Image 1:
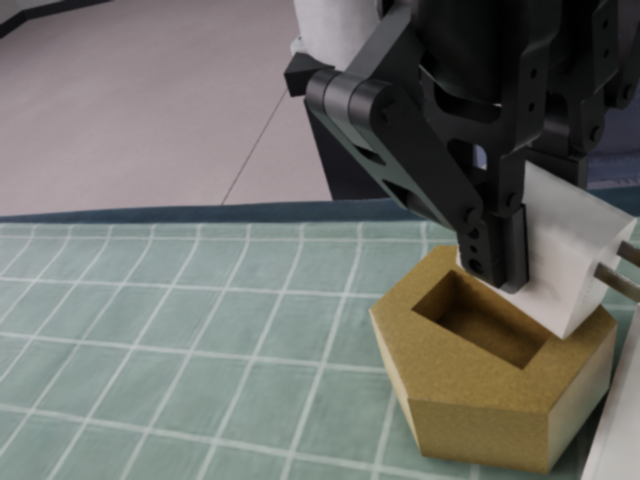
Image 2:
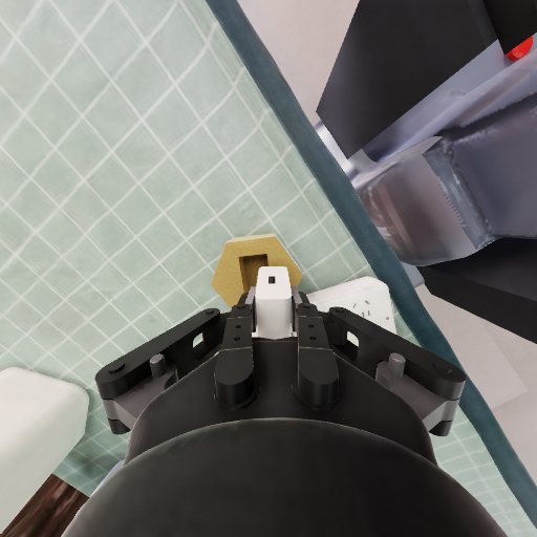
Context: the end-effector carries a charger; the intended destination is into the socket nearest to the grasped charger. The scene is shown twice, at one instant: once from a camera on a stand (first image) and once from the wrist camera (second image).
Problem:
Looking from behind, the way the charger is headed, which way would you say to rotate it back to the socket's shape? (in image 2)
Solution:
Counterclockwise.

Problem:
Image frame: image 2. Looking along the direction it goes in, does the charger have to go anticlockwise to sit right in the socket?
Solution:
Yes

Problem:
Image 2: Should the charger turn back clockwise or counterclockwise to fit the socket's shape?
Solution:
counterclockwise

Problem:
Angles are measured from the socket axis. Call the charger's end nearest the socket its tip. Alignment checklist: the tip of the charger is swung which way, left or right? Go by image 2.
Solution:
left

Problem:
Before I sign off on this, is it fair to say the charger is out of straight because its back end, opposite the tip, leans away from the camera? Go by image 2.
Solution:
Yes

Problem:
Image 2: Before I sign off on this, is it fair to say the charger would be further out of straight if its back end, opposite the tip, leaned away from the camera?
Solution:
Yes

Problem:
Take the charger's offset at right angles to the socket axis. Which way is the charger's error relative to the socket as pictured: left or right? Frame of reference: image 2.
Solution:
Right

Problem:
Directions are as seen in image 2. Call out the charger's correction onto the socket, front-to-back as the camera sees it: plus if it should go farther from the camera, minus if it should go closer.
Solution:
-4.2 mm

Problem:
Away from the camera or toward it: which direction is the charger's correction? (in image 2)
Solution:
Toward the camera.
